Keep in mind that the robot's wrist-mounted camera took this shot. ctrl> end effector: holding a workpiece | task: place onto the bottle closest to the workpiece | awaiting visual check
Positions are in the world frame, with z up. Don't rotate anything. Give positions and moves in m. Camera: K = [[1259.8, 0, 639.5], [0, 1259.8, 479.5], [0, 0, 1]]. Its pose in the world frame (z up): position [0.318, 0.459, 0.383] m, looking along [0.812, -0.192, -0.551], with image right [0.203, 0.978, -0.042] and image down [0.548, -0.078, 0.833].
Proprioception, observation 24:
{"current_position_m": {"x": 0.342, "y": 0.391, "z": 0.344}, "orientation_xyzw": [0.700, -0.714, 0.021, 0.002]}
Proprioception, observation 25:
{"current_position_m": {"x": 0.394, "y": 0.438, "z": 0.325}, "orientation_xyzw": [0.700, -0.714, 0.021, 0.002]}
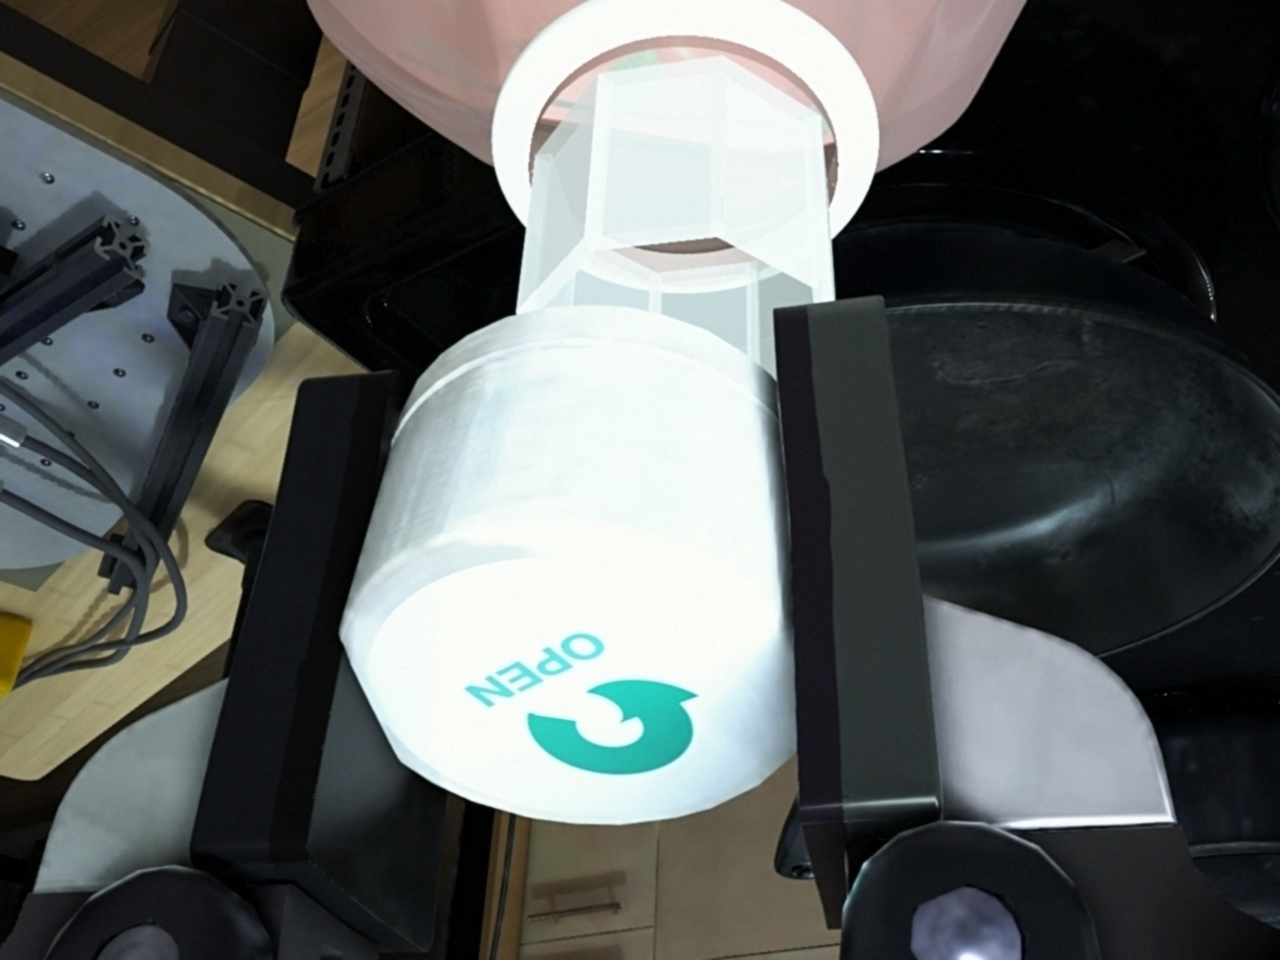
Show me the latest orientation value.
[0.700, -0.714, 0.021, 0.002]
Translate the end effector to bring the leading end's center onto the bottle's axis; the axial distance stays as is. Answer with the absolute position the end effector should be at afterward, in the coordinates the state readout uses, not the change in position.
{"x": 0.391, "y": 0.444, "z": 0.325}
